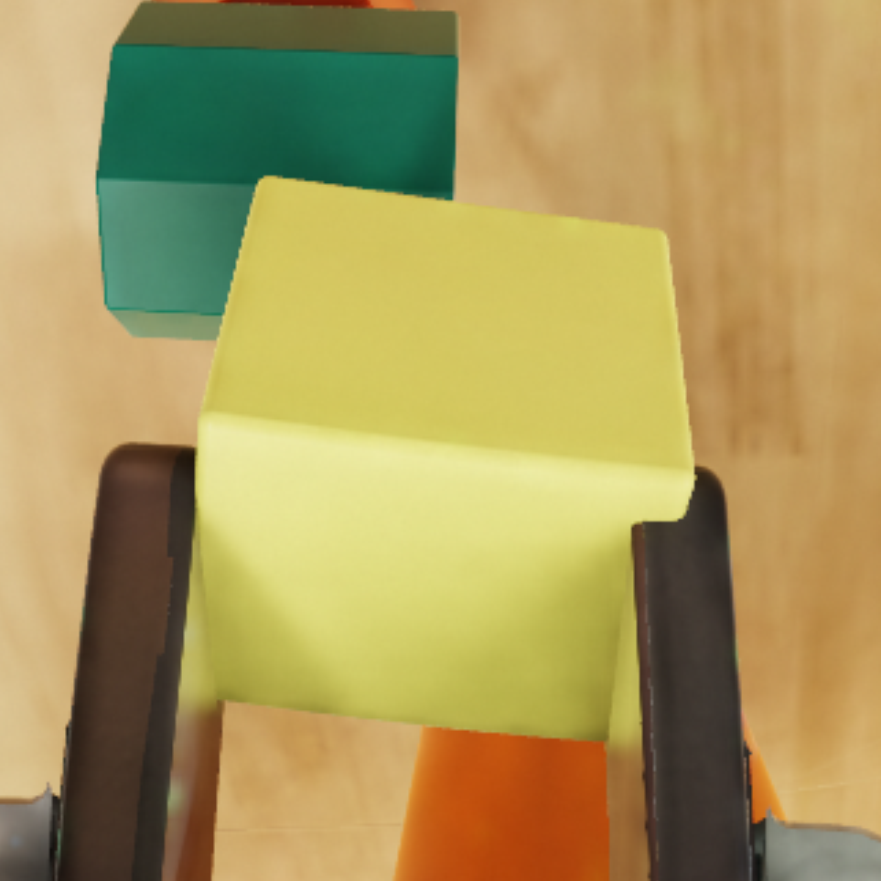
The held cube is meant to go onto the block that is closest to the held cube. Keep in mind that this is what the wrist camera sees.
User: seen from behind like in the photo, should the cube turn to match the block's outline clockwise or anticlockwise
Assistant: anticlockwise

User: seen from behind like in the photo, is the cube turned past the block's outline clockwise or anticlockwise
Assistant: clockwise

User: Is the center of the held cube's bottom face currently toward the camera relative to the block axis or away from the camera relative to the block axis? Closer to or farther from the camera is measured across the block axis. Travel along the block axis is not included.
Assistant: Toward

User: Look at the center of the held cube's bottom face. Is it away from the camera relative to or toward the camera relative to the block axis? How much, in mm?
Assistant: Toward, 8.4 mm

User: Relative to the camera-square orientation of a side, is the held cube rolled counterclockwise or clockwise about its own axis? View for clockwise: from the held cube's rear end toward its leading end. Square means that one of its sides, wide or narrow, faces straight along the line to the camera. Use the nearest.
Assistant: Clockwise

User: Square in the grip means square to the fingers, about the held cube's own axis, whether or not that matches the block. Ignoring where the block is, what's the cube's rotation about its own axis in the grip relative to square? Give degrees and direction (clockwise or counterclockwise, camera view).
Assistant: 7° clockwise

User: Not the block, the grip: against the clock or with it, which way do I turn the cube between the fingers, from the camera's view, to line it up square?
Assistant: against

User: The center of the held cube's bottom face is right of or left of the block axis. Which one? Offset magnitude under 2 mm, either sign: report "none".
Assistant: Right

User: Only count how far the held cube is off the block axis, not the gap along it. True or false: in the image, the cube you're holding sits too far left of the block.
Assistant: False
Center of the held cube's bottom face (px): (440, 349)
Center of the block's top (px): (273, 254)
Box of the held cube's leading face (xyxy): [235, 169, 668, 504]
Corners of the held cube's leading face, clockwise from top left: (259, 169), (668, 224), (599, 504), (235, 459)
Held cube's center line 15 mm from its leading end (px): (435, 454)
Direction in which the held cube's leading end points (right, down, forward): [-0.02, -0.43, 0.90]
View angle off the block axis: 29°
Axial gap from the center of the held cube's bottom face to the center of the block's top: 28.3 mm
